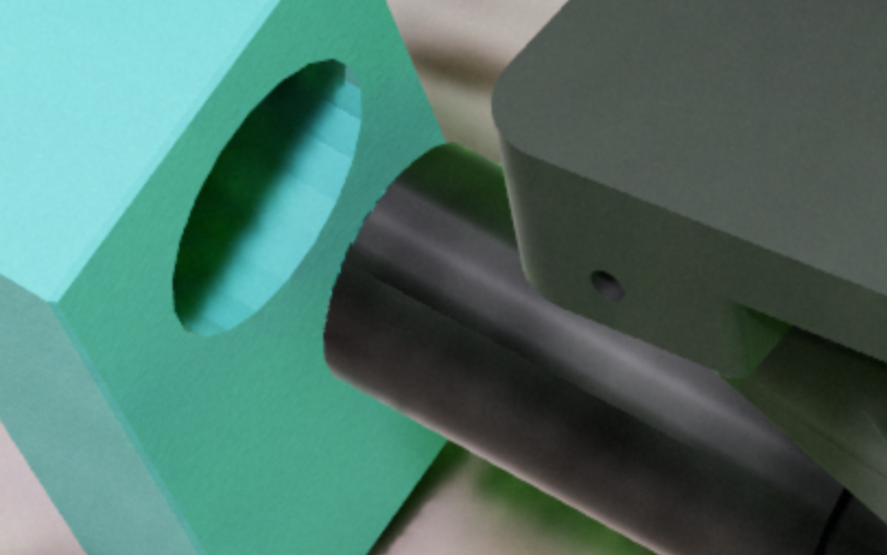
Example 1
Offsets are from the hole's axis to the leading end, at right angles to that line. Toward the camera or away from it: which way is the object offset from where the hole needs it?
Away
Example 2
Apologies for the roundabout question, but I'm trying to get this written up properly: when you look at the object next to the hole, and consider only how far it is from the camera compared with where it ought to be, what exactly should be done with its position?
Move it closer to the camera
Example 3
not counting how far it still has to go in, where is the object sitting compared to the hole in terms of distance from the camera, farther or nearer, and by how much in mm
farther, 7.0 mm
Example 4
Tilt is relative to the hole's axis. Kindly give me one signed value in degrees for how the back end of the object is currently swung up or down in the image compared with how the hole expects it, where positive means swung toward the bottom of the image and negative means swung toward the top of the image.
-1.5°
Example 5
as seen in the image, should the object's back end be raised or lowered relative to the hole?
it should be lowered.
